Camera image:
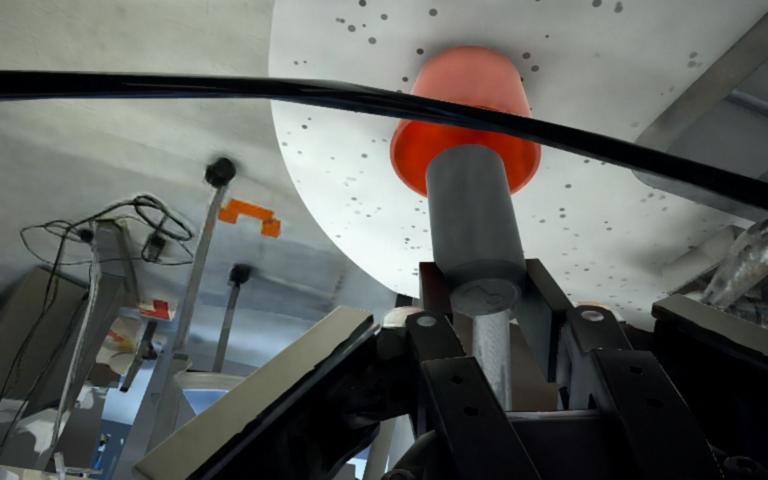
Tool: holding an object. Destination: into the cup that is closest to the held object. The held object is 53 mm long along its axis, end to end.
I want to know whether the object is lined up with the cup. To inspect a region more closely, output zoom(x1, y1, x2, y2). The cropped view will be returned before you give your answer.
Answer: zoom(300, 30, 650, 380)
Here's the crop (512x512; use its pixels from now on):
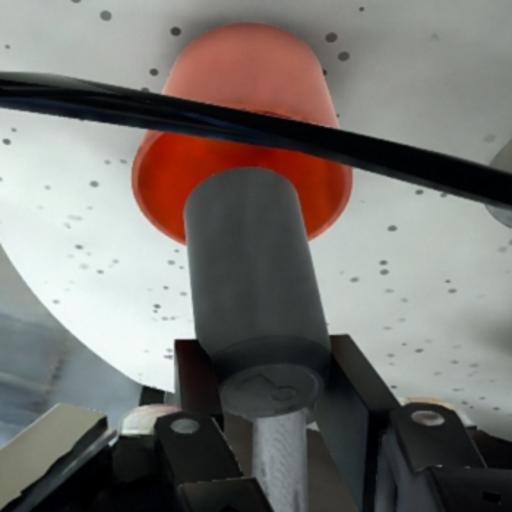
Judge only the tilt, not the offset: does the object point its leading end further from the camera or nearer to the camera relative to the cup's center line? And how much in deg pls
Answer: 1 degree further
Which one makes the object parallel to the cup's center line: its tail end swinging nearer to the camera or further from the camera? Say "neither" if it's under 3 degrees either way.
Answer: neither
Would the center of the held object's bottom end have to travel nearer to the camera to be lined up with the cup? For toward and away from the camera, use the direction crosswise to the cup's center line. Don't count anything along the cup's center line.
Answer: no
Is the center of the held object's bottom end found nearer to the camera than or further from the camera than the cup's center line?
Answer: nearer
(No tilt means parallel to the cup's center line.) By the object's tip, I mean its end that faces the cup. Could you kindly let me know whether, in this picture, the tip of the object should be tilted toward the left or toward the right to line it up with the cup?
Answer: The tip should be tilted toward the right.
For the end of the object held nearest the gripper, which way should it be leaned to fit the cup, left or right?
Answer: left
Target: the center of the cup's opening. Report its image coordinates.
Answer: (239, 189)
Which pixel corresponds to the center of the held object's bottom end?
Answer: (239, 203)
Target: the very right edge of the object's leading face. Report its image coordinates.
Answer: (295, 199)
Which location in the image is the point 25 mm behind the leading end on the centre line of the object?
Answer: (252, 283)
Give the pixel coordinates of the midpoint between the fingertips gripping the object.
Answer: (259, 368)
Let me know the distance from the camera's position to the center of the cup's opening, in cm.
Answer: 20.6 cm
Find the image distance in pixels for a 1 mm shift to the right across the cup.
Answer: 3.8
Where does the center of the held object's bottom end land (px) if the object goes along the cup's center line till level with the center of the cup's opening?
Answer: (241, 168)
